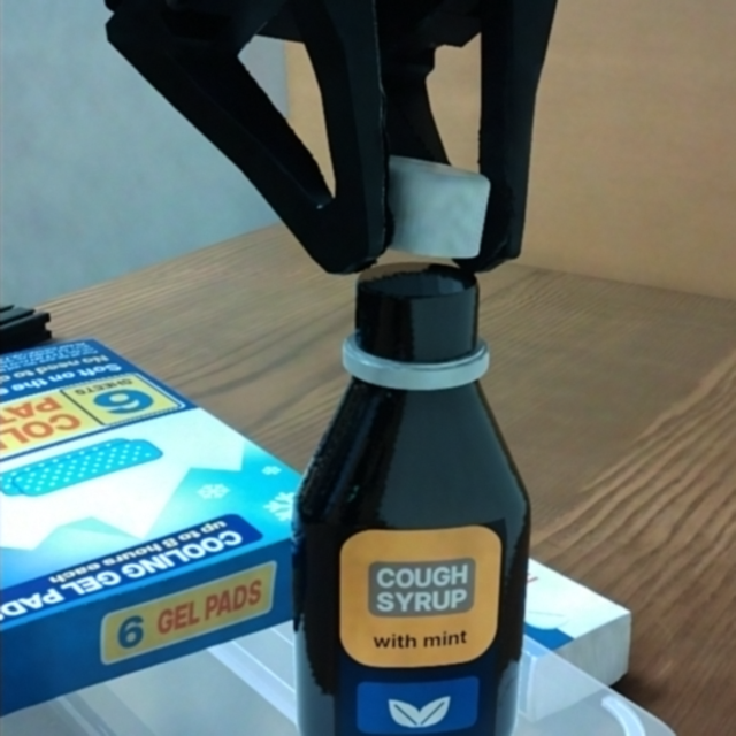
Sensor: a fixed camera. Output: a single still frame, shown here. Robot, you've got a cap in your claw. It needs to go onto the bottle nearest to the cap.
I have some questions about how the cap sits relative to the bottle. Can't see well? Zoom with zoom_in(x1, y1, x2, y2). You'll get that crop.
zoom_in(250, 90, 560, 400)
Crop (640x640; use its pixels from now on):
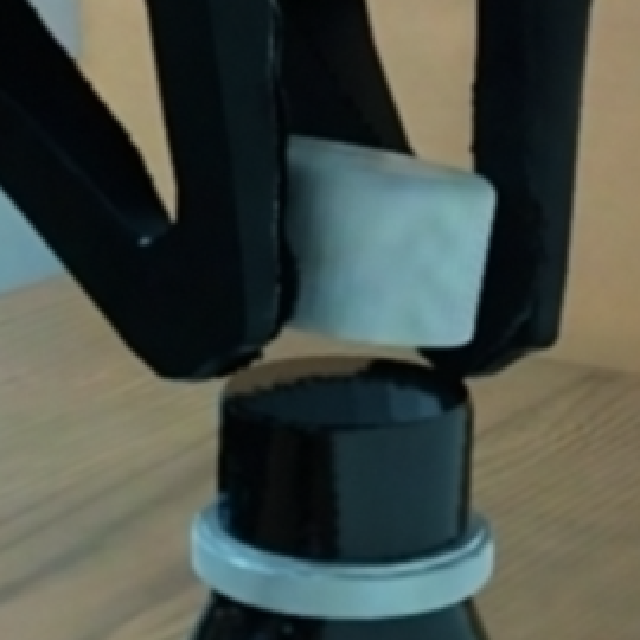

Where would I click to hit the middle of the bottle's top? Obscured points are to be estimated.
(346, 387)

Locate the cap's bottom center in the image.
(318, 312)

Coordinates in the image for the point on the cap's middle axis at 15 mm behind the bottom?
(345, 160)

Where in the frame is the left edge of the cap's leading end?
(166, 285)

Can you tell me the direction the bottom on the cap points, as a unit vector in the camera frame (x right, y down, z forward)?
[-0.17, 0.96, 0.24]

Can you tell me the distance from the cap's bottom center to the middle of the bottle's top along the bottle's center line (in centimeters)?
0.64 cm

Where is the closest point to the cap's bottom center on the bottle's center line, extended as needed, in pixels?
(348, 323)

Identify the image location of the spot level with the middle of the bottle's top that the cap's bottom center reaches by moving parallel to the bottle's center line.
(317, 375)

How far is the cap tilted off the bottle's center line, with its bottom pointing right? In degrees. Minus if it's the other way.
-9

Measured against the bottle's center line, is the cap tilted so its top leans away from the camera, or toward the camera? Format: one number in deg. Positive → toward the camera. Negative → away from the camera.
-7

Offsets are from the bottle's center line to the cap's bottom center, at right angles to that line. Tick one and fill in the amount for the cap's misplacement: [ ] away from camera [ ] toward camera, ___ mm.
Away from camera, 4.2 mm

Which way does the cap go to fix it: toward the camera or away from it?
Toward the camera, 4.2 mm.

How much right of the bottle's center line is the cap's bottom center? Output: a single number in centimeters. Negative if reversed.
-0.29

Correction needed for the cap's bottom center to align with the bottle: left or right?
Right

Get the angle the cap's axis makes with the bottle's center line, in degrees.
11°
